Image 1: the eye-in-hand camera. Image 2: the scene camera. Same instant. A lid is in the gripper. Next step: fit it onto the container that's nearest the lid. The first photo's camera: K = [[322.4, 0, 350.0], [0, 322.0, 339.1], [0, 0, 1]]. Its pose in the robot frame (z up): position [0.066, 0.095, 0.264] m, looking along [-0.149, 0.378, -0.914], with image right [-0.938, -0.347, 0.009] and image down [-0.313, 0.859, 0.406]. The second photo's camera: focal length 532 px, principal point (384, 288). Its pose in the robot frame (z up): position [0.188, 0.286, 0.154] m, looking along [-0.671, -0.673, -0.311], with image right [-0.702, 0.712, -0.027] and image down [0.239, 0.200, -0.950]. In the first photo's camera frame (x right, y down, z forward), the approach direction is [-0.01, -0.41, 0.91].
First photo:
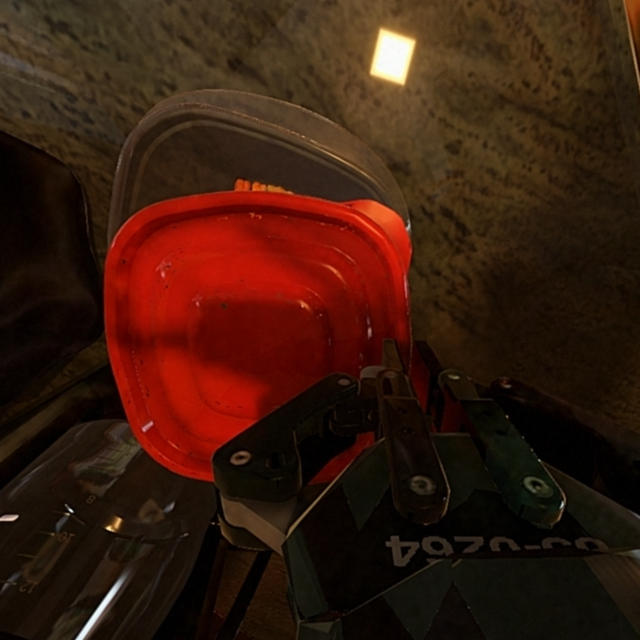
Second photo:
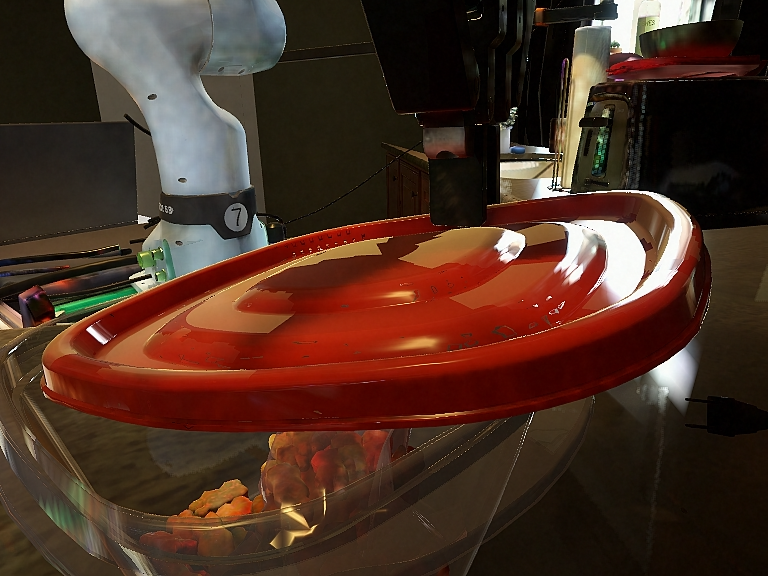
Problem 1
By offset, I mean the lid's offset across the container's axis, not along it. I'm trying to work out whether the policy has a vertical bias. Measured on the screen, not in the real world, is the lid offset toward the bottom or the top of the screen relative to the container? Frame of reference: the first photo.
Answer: Bottom
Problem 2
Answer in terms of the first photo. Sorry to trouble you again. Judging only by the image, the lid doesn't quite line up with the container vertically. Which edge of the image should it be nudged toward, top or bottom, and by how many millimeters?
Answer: Top, 30 mm
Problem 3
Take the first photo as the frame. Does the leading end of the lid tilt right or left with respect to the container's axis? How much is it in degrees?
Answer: 1° right
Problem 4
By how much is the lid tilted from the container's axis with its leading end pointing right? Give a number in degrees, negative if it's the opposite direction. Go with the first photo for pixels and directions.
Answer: 1
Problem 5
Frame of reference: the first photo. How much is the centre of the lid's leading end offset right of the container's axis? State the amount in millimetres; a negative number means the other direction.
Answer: 9
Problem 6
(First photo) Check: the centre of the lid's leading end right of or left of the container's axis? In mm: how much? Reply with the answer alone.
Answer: 9 mm right
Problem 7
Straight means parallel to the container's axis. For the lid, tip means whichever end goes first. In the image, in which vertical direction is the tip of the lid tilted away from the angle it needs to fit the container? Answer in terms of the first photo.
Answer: Down
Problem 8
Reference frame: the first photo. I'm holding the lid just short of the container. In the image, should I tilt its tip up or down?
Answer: Up
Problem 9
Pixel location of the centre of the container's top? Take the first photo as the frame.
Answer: (253, 284)
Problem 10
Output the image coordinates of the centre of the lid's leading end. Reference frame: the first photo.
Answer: (269, 346)
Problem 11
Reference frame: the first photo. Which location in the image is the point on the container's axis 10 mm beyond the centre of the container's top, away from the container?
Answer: (248, 289)
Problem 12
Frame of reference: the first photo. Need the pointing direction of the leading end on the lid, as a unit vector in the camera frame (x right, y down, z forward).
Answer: [0.00, -0.24, 0.97]
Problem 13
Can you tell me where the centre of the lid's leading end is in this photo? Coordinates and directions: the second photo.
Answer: (384, 281)
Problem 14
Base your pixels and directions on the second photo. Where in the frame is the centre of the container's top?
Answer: (288, 326)
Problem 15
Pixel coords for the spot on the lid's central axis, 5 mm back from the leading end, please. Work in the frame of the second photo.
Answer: (381, 265)
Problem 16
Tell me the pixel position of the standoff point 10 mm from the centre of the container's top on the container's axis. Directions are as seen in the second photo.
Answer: (285, 296)
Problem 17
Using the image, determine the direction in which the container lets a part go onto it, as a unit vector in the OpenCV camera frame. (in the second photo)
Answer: [0.03, 0.95, 0.31]
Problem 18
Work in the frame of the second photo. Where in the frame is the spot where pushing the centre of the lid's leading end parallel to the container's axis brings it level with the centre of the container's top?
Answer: (386, 329)
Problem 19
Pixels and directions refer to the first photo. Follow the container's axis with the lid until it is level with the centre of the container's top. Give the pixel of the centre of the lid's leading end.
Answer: (275, 335)
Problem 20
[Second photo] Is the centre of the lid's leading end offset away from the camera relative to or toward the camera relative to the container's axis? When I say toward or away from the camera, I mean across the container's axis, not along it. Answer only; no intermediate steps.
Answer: Toward
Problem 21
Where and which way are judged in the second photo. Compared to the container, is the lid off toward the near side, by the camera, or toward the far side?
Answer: Toward the near side, 8 mm.
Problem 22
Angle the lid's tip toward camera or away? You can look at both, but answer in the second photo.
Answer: away
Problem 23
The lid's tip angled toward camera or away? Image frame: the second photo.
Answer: toward
